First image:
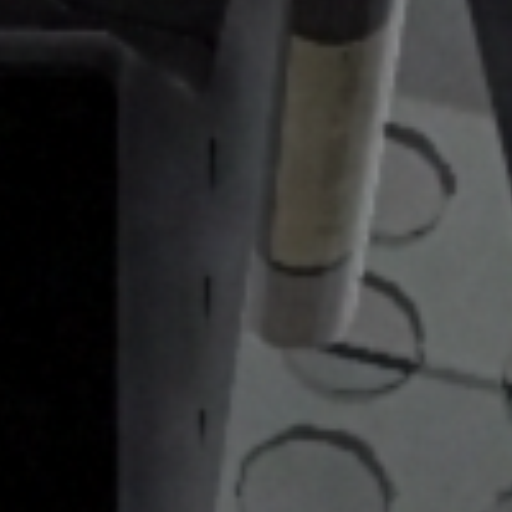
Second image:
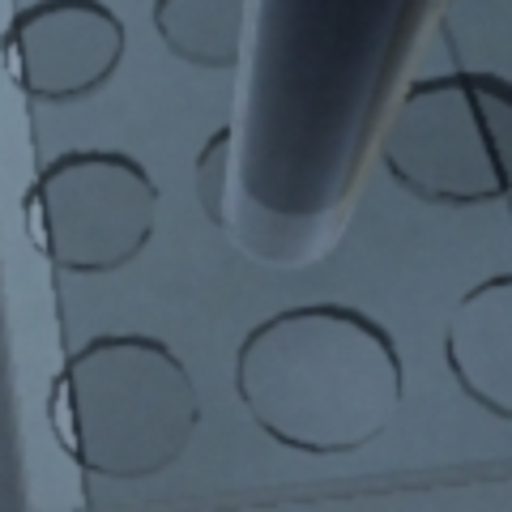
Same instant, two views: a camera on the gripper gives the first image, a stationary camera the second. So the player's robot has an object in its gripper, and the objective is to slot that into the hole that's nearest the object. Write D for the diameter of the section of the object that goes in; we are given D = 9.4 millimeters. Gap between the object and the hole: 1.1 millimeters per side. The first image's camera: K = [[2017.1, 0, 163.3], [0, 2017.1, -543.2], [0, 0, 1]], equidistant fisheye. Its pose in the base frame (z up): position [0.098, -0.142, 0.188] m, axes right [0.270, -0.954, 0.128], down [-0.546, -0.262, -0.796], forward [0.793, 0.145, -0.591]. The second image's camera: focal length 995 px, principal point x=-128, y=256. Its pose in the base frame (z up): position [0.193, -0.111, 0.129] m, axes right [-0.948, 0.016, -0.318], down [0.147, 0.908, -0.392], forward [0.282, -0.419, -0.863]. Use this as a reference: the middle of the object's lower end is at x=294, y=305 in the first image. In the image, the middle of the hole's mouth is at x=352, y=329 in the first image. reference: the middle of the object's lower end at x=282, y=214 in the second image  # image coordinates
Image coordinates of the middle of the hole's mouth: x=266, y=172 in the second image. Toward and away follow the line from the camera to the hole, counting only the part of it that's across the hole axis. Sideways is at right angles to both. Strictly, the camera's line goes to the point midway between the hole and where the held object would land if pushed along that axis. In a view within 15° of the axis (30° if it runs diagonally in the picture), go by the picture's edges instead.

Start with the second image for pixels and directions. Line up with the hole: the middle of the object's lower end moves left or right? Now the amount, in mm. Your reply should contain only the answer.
1.6 mm left

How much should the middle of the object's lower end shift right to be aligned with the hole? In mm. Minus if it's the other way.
-1.6

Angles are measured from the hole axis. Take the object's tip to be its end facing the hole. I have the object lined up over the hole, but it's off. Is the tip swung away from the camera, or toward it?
Away from the camera.

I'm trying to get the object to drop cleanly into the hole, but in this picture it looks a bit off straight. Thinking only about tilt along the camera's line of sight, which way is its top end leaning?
Toward the camera

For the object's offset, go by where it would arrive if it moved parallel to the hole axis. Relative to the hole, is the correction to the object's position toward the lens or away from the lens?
Away from the lens

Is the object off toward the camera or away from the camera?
toward the camera

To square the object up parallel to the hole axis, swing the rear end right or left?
left

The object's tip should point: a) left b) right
b
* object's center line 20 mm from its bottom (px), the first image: x=311, y=171
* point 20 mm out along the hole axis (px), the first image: x=407, y=200
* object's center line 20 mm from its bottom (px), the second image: x=310, y=115
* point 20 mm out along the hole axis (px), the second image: x=272, y=40
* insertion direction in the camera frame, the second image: [0.32, 0.39, 0.86]
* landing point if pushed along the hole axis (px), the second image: x=282, y=223
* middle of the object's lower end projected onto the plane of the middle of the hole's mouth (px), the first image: x=290, y=316
